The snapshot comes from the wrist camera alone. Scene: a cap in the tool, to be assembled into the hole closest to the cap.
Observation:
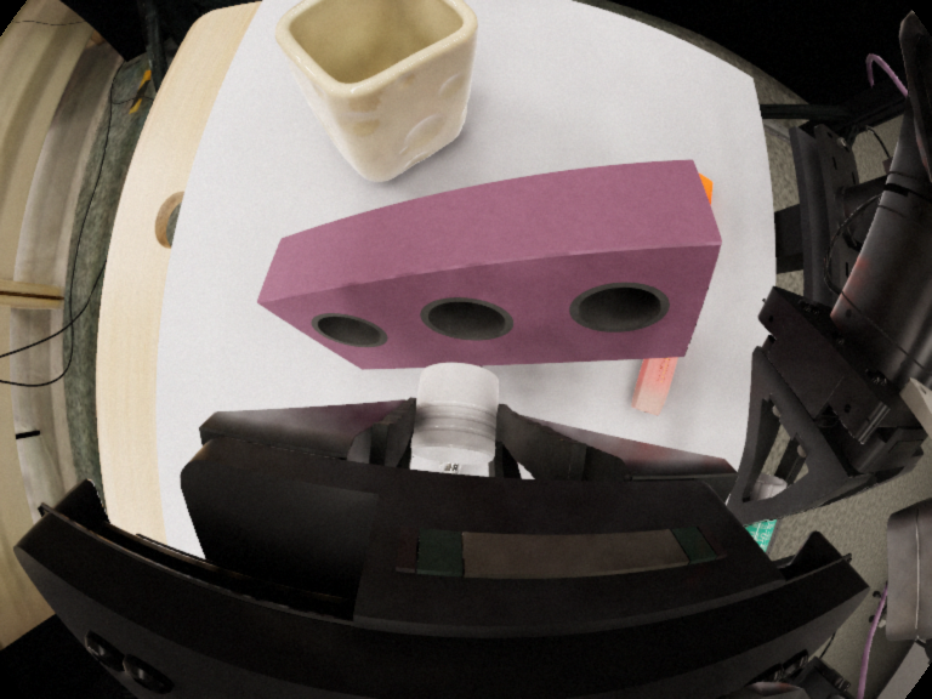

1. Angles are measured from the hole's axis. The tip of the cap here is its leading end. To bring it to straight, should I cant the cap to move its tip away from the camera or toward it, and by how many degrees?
Tip toward the camera, 5°

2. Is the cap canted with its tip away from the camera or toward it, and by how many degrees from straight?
Tip away from the camera, 5°

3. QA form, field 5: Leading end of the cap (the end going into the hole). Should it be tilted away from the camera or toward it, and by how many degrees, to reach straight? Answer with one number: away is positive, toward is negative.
-5°
